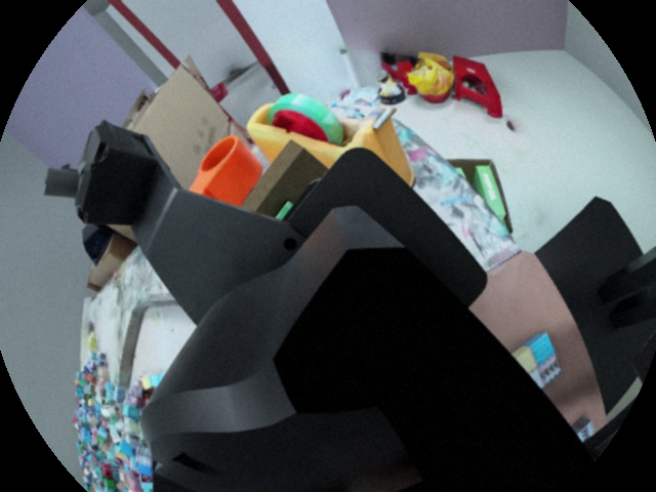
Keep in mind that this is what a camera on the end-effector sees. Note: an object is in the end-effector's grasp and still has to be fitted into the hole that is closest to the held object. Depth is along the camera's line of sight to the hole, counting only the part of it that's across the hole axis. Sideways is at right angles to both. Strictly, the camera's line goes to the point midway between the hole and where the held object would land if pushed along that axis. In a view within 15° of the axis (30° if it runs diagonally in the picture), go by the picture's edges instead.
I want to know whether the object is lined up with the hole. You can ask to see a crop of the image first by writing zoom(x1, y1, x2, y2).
zoom(220, 150, 330, 260)
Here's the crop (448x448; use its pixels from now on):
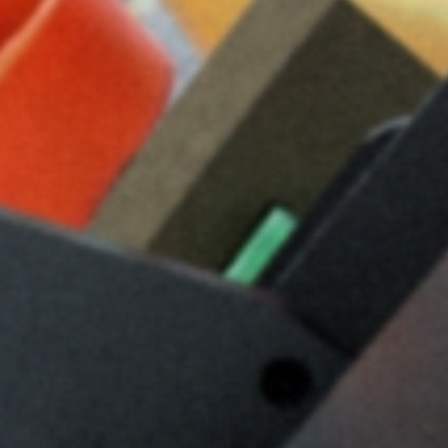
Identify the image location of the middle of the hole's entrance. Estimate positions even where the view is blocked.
(274, 262)
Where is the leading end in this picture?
(272, 260)
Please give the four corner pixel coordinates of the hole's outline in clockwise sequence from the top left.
(270, 198), (342, 238), (277, 320), (202, 289)
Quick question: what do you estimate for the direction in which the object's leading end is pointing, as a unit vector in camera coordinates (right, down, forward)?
[-0.68, -0.66, 0.32]
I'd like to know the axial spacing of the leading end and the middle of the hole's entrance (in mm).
2.9 mm
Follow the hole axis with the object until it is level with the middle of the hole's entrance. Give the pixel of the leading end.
(265, 252)
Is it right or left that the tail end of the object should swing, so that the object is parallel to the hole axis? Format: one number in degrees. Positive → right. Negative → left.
-4
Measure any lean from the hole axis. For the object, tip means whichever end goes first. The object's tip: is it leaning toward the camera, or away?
toward
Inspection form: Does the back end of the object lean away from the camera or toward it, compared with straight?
The back end leans 14° away from the camera.
